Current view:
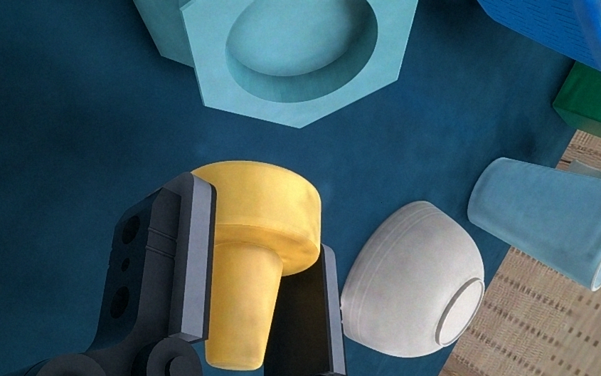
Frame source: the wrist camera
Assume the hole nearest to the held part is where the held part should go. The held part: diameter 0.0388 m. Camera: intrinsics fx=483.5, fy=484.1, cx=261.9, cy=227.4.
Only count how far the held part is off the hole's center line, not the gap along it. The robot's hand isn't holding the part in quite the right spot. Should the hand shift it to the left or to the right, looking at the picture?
It should shift it to the right.

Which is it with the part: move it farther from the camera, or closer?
Move it closer to the camera, 15.1 mm.

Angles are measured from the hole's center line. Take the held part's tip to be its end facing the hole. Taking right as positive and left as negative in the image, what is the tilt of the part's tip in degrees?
11°
